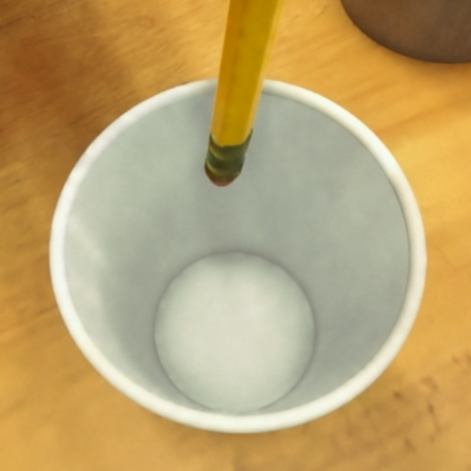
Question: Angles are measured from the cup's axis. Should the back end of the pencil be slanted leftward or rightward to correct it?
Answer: It should be slanted leftward.

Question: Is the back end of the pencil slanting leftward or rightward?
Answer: It slants rightward.

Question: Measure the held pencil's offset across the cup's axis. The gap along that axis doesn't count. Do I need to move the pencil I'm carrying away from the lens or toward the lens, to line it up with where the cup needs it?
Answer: I need to move it toward the lens.

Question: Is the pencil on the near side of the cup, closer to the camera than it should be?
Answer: No

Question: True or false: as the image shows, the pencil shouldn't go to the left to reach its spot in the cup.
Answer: True

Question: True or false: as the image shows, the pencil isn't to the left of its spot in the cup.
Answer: False
